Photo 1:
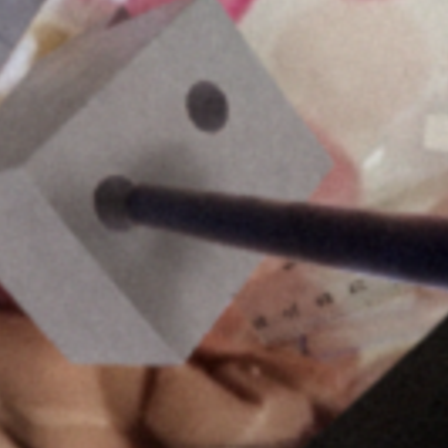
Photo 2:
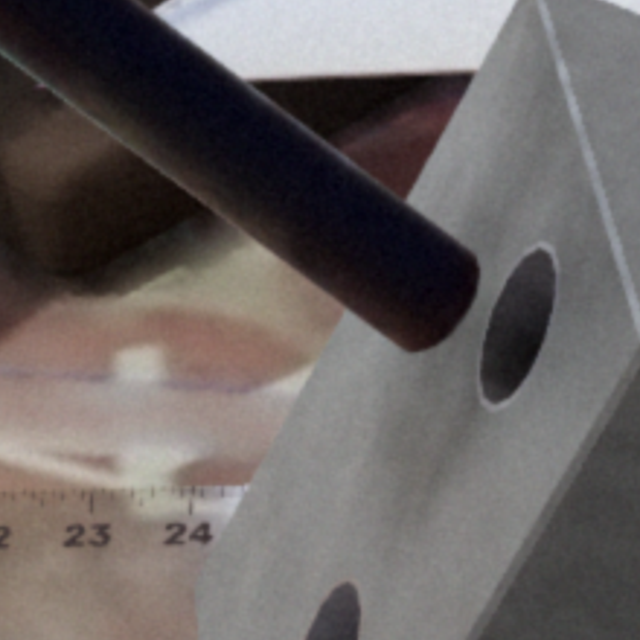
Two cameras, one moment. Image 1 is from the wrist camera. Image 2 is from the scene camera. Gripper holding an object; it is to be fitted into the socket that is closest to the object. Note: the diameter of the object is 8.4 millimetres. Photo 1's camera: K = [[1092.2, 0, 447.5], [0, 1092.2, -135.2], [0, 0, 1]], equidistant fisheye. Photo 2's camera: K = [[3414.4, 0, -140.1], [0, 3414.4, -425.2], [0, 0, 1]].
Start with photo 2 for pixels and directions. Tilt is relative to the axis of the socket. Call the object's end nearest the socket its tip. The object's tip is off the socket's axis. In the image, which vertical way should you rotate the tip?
Up
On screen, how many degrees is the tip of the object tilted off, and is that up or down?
14.4°, down
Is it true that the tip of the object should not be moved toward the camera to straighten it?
No
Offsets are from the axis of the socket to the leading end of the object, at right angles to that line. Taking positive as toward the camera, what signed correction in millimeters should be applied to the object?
+3 mm
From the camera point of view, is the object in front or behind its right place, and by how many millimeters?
Behind, 3 mm
